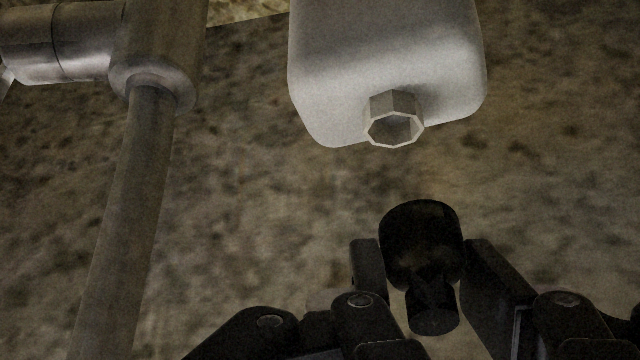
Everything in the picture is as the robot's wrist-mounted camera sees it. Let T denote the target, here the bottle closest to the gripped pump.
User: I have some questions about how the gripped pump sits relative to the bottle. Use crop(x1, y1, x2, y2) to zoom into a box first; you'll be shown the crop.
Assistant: crop(250, 0, 610, 360)
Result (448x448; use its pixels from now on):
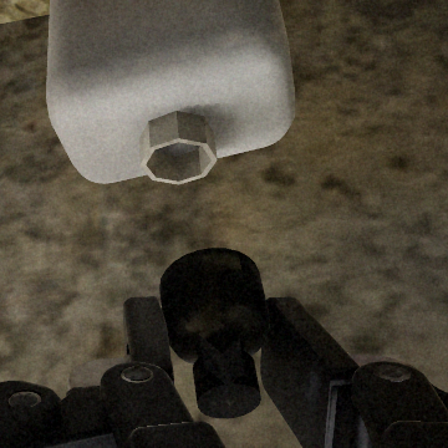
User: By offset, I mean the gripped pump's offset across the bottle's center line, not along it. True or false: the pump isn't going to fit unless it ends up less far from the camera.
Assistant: False
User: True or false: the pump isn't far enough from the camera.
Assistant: True
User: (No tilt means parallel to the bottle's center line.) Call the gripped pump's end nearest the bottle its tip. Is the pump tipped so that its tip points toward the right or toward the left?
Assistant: Its tip points toward the left.
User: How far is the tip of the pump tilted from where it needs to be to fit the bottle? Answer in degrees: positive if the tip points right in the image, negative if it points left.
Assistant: -2.6°
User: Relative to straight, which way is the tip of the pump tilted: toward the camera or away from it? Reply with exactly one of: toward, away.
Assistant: away
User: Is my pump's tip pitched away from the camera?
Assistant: Yes.
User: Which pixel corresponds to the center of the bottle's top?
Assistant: (178, 162)
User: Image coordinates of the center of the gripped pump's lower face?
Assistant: (209, 282)
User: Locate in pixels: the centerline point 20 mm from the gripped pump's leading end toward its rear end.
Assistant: (221, 358)
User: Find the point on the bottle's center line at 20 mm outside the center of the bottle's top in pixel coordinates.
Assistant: (184, 227)
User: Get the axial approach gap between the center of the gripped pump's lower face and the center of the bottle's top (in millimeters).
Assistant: 36.3
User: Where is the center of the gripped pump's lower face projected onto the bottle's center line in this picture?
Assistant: (189, 287)
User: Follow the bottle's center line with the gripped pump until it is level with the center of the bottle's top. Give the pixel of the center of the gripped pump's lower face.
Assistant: (196, 156)
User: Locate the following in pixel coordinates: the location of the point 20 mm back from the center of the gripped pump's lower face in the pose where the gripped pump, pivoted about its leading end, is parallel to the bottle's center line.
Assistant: (217, 364)
